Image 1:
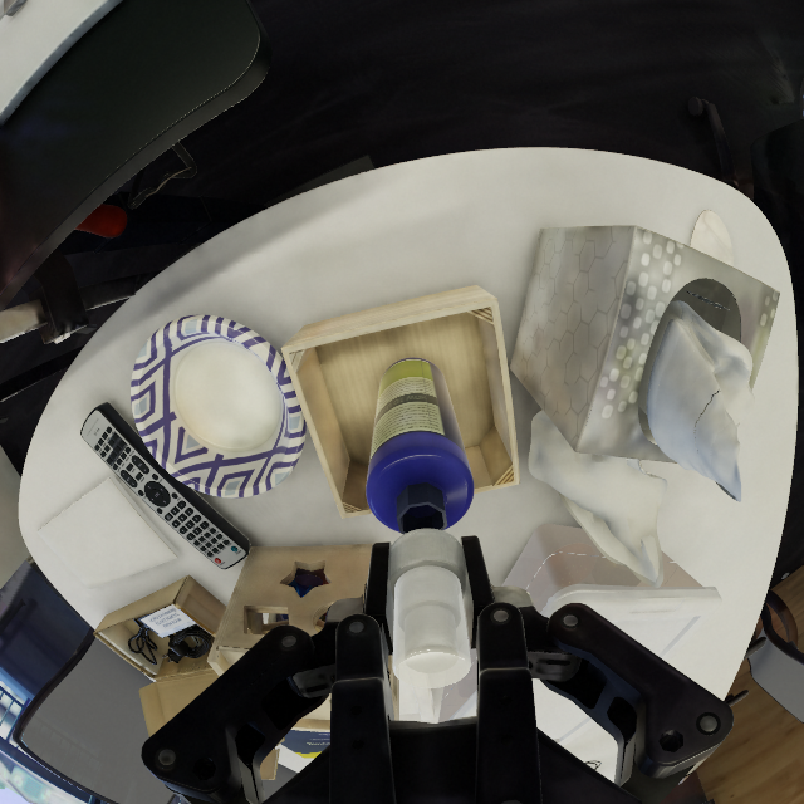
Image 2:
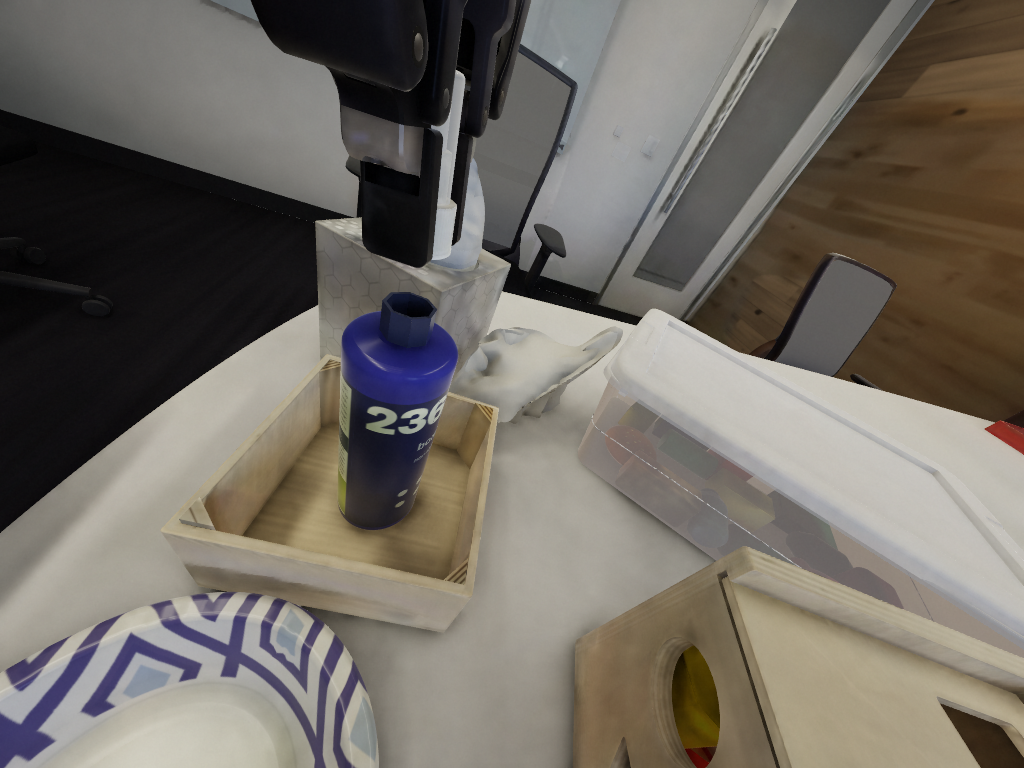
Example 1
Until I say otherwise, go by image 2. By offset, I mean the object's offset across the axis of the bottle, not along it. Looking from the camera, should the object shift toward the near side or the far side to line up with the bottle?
Near side

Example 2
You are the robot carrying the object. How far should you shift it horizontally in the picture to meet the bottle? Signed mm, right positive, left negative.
+2.6 mm

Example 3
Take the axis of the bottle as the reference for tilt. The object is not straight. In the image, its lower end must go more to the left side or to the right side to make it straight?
left
